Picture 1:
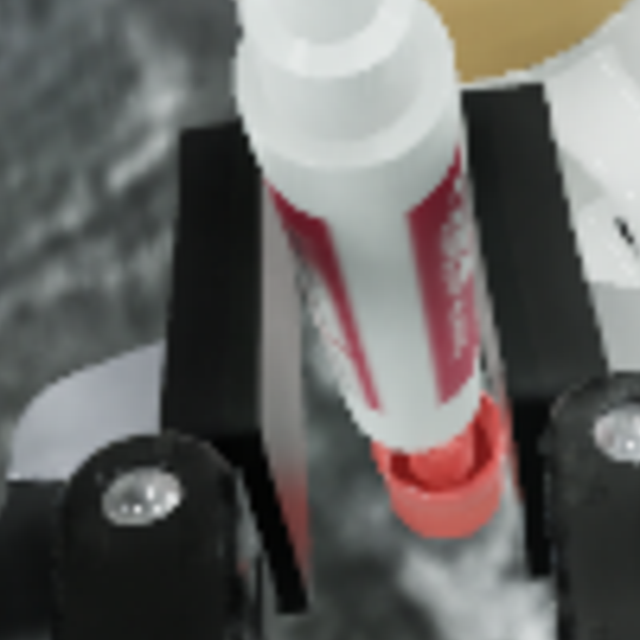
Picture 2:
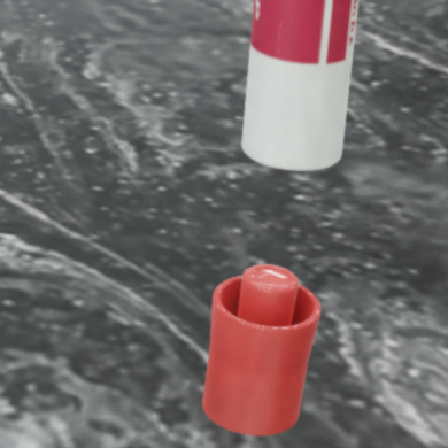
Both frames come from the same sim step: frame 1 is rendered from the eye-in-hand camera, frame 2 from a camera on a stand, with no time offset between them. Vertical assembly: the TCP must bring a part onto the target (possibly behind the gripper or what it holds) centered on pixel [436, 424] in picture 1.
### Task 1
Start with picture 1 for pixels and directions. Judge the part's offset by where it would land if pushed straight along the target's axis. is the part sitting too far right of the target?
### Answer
no
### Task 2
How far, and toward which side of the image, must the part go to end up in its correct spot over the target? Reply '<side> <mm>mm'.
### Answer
right 2.0mm
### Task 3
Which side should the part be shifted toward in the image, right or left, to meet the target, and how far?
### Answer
Right, 2.0 mm
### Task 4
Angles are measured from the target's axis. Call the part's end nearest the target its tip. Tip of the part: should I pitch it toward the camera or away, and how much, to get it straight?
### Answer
Toward, 6.4°
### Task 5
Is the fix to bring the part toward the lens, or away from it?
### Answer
Away from the lens, 2.9 mm.
